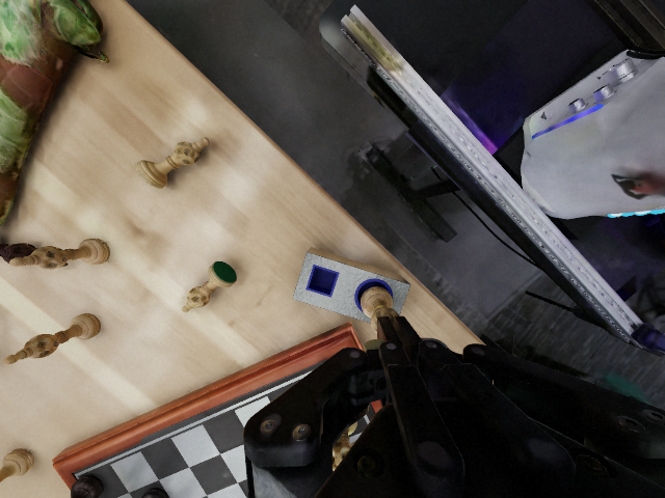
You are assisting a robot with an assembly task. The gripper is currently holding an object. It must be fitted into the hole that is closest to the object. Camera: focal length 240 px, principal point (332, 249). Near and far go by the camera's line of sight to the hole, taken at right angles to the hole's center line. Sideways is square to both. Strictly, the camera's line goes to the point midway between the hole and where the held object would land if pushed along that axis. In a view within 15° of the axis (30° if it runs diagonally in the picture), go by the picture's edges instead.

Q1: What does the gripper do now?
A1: Shift the object 4.0 mm to the near side. Then guide it straight in.
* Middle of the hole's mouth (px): (373, 297)
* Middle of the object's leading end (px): (376, 301)
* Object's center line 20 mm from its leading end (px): (380, 310)
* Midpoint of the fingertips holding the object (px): (390, 329)
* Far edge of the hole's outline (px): (380, 311)
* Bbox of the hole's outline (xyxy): [357, 281, 389, 312]
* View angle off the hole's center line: 20 degrees
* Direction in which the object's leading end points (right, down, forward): [0.01, -0.14, 0.99]
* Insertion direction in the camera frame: [0.02, -0.12, 0.99]

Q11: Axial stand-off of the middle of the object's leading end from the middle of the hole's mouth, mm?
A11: Unclear at this size: probably 0 to 13 mm. A closer look would settle it.
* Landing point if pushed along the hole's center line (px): (375, 300)
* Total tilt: 1 degree
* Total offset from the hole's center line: 4.0 mm
